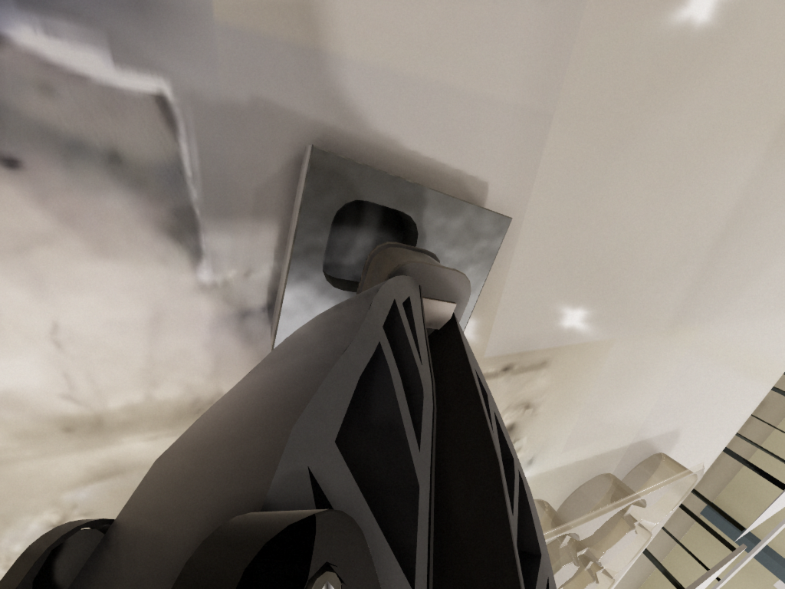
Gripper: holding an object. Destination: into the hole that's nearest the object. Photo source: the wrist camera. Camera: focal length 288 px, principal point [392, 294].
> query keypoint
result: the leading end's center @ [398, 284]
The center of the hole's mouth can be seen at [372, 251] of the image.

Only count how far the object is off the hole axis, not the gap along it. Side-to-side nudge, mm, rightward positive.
-5.5 mm

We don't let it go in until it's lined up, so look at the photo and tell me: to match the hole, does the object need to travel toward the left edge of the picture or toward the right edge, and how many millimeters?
Toward the left edge, 5.5 mm

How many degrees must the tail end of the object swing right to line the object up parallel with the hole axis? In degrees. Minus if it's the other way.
3

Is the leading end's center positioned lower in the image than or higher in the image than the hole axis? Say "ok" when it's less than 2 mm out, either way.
Lower
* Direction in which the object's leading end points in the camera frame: [-0.32, -0.41, 0.86]
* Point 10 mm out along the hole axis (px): [381, 260]
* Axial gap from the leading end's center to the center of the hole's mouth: 11.1 mm
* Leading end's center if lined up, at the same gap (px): [382, 261]
